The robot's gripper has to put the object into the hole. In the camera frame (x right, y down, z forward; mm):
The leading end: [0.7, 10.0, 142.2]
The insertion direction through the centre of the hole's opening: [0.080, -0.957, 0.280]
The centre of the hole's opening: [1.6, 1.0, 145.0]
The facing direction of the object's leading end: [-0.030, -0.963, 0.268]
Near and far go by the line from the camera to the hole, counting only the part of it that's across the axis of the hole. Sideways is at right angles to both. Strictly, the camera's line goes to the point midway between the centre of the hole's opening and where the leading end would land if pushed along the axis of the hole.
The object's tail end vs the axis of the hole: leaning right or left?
right
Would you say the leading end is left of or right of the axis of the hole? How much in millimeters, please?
left, 0.1 mm
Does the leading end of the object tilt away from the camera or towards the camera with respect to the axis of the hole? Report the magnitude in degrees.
towards, 0.7°
